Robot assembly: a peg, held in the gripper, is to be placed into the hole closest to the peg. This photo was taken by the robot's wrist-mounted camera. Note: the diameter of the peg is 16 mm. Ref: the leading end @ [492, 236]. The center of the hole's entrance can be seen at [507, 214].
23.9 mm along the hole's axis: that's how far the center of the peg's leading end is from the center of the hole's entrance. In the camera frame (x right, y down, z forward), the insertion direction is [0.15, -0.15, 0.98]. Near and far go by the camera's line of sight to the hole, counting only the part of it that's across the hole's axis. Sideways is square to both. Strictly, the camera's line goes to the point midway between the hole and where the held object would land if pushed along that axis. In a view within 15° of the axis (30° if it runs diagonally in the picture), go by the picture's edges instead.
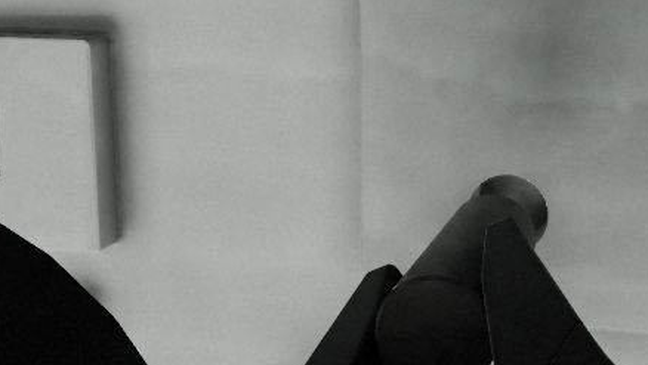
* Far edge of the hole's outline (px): [488, 248]
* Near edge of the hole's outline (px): [527, 180]
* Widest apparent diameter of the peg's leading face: 88 px
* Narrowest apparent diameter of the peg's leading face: 84 px
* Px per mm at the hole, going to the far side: 4.6
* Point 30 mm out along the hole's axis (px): [483, 258]
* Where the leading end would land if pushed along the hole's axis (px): [510, 204]

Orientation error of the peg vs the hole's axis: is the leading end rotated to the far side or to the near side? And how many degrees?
Far side, 1°

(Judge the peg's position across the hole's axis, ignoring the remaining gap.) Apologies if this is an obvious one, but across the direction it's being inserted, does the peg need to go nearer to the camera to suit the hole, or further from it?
further

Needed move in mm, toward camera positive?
-2 mm
